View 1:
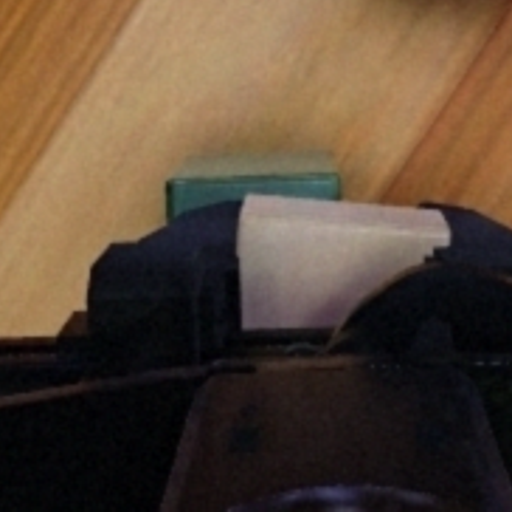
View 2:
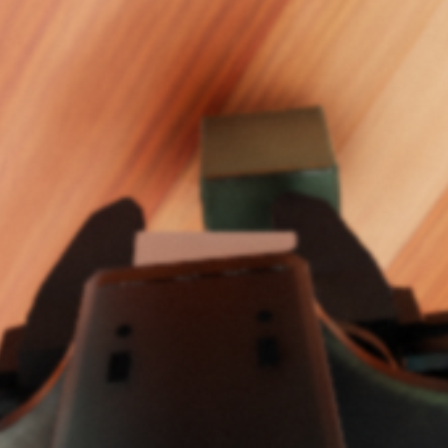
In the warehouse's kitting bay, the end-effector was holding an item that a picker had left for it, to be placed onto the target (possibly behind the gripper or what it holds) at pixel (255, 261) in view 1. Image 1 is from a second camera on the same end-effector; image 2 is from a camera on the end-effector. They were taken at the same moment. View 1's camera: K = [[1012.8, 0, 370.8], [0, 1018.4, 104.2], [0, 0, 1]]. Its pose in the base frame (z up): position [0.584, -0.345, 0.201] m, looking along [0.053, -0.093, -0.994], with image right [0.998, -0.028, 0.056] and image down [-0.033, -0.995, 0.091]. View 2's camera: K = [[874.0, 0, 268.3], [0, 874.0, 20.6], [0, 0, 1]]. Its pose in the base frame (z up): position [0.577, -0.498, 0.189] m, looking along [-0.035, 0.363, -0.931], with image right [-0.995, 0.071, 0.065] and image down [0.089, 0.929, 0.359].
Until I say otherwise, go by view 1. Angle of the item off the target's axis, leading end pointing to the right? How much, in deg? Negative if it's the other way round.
1
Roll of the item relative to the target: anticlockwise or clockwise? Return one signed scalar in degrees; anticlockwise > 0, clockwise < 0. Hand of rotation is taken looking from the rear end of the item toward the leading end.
-8
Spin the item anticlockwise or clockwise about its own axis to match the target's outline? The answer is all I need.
Anticlockwise
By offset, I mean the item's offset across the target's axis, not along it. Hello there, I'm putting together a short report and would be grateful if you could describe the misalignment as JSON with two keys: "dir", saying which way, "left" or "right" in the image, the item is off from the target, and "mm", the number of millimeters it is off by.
{"dir": "right", "mm": 13.1}
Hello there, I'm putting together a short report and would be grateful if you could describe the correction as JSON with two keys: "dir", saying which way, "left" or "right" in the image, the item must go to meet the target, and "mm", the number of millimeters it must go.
{"dir": "left", "mm": 13.1}
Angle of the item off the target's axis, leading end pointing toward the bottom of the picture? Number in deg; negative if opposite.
0
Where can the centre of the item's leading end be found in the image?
[334, 295]
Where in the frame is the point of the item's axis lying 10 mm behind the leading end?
[335, 314]
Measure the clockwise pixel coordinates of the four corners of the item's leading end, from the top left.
[245, 190], [441, 209], [420, 397], [227, 380]
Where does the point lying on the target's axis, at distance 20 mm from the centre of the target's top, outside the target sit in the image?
[248, 293]
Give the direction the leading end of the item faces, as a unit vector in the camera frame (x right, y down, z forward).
[-0.05, -0.08, 1.00]
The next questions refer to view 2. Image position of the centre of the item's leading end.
[213, 292]
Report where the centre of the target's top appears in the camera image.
[273, 231]
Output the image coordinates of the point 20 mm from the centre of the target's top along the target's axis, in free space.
[281, 291]
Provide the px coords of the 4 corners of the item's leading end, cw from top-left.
[136, 228], [295, 229], [285, 352], [135, 353]
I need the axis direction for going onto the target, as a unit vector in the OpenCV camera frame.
[-0.06, -0.36, 0.93]
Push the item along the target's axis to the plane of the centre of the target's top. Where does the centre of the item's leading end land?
[213, 233]
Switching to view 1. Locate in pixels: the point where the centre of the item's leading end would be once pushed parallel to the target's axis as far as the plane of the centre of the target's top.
[332, 263]
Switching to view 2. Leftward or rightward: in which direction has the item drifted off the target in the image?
Leftward
